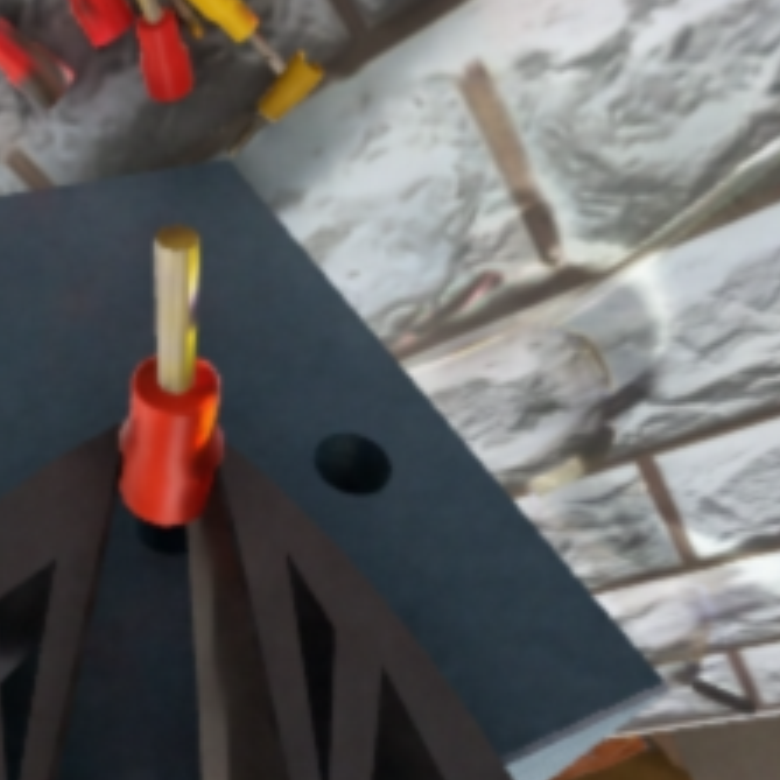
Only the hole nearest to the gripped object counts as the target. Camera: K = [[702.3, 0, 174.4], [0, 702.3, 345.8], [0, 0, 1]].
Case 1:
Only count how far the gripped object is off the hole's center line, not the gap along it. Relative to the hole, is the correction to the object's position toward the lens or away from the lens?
Away from the lens
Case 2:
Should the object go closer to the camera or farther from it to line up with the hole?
Farther
